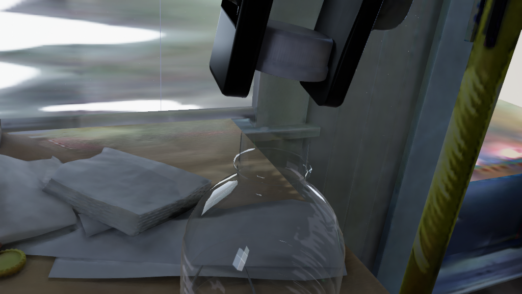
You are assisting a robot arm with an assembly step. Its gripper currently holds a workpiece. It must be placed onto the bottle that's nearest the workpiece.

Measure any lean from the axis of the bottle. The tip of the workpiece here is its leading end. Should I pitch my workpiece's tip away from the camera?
Yes.
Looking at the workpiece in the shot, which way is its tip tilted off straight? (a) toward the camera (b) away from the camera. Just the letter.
a
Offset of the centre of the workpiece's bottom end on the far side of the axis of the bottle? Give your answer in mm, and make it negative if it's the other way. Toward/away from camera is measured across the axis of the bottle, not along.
-2.0
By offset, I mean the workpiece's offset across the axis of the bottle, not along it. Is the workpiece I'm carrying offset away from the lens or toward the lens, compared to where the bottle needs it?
It's offset toward the lens.
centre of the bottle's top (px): [273, 162]
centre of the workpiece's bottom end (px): [281, 67]
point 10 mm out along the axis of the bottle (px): [276, 135]
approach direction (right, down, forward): [-0.09, 0.91, 0.41]
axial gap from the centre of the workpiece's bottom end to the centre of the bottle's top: 33.9 mm
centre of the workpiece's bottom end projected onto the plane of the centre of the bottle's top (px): [270, 164]
